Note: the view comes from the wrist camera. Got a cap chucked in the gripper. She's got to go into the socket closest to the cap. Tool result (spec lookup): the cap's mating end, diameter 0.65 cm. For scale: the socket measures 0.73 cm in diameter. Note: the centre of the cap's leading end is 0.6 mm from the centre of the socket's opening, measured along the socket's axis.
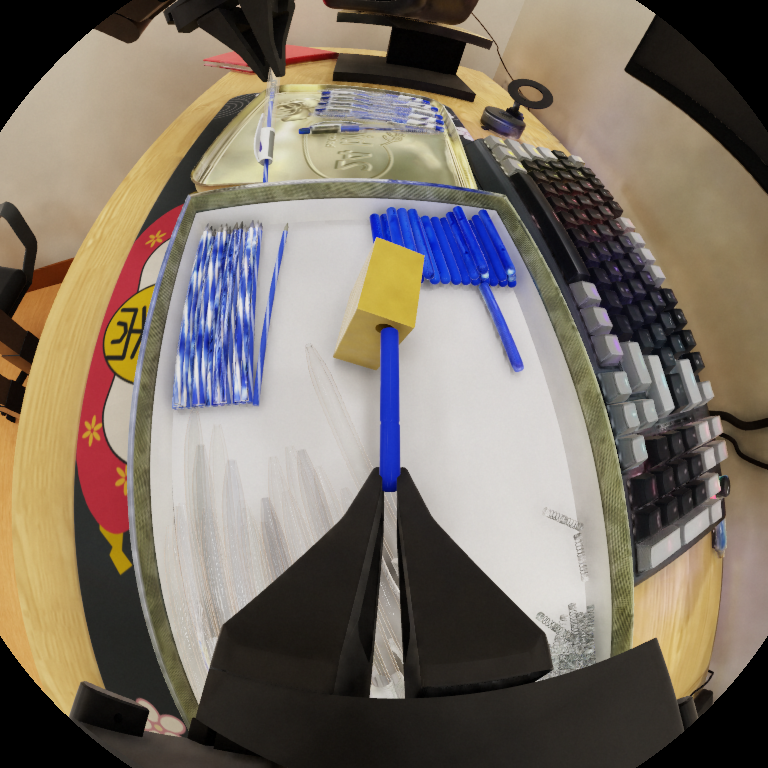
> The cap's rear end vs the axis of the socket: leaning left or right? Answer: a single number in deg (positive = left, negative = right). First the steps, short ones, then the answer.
Leading end at (389, 331)
50 mm back along its center line: (389, 472)
If it were straight, that would be at (363, 469)
The difference has a component of 26.5 px right
At about 3.21 px/mm, that's 26.5 / 3.21 = 8.3 mm
Its rear end leans asin(8.3 / 50) = 10° that way, so its leading end points left
Final answer: -10
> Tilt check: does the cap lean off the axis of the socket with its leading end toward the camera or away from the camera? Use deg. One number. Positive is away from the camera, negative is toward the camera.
-2
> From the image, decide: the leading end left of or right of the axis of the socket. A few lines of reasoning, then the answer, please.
Leading end at (389, 331), socket at (385, 329)
Gap along the axis ≈ 0.6 mm
Pushed straight in, it lands at (389, 330)
Its miss has a component of 4.6 px right
Scale that way ≈ 2.74 px/mm
Offset = 4.6 / 2.74 = 1.7 mm
Final answer: Right
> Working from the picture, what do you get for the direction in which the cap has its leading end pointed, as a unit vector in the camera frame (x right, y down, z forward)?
[0.00, -0.94, 0.34]
